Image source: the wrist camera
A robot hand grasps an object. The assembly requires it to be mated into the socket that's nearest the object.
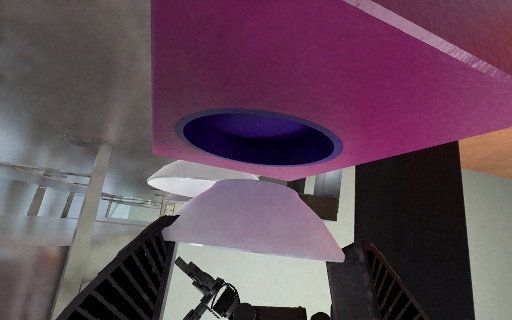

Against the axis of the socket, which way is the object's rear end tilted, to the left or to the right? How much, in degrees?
Right, 0.1°

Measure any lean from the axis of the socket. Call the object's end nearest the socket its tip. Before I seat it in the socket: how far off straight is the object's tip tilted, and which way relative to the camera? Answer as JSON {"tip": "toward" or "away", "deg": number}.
{"tip": "away", "deg": 5.7}

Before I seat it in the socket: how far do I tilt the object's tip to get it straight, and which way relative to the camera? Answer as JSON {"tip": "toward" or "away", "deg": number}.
{"tip": "toward", "deg": 5.7}

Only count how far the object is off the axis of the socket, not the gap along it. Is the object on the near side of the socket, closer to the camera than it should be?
No

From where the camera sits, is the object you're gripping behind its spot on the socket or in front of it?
Behind

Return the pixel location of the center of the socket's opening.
[257, 146]

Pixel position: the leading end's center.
[255, 191]

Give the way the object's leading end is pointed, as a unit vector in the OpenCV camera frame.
[0.11, -0.93, 0.35]

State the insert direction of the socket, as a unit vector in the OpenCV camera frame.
[0.12, -0.96, 0.26]

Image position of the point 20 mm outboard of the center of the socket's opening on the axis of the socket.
[252, 192]

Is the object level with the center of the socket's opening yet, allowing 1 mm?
No

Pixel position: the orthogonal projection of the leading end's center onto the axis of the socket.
[252, 190]

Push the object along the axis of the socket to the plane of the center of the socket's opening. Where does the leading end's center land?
[260, 148]
